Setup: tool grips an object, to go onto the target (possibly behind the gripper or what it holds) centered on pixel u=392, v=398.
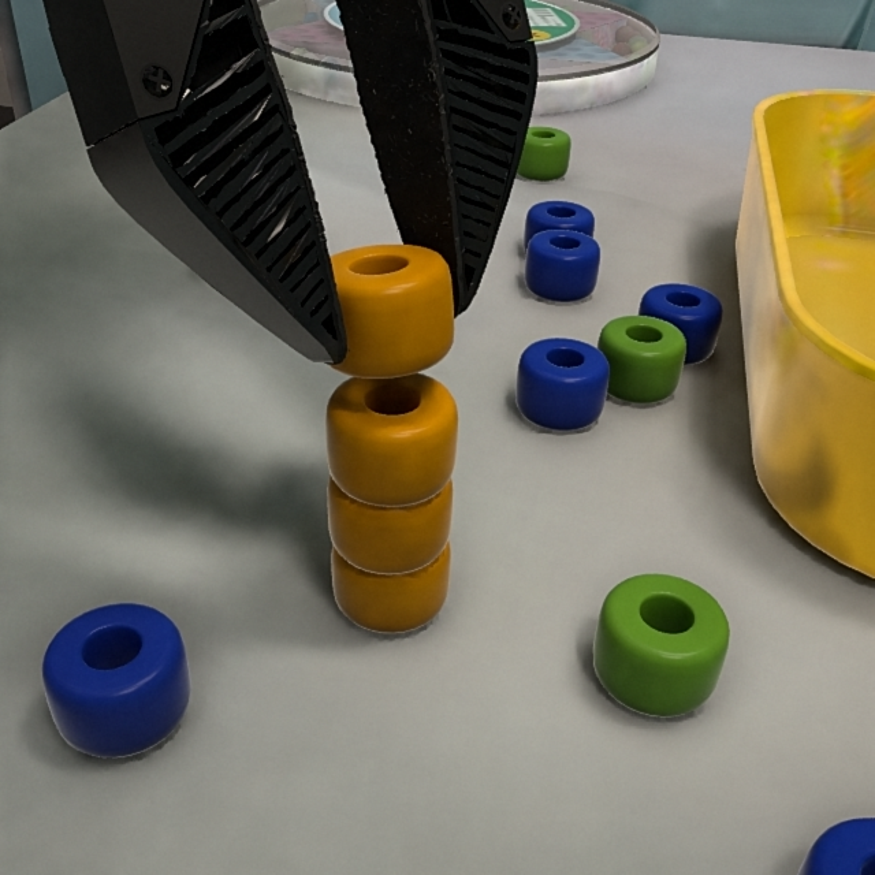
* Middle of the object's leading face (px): (387, 353)
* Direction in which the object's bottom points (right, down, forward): [0.07, 0.87, 0.50]
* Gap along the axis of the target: 0.0098 m
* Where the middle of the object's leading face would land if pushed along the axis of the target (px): (387, 393)
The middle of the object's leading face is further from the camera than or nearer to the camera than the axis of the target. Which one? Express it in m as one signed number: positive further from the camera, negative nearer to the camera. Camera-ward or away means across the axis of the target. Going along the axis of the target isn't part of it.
0.0020
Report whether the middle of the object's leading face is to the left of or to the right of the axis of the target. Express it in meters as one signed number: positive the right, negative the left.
-0.0011
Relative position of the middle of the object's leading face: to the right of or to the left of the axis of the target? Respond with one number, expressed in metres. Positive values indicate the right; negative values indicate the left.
-0.0011
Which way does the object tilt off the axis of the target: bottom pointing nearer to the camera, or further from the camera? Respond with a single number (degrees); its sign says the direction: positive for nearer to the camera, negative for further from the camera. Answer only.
5.6
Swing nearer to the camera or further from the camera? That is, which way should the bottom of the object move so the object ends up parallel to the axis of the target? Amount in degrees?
Further, 5.6 deg
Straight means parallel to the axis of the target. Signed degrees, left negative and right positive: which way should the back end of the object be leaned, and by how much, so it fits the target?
+5.6°
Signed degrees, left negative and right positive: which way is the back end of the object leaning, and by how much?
-5.6°
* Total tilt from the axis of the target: 8.0 deg
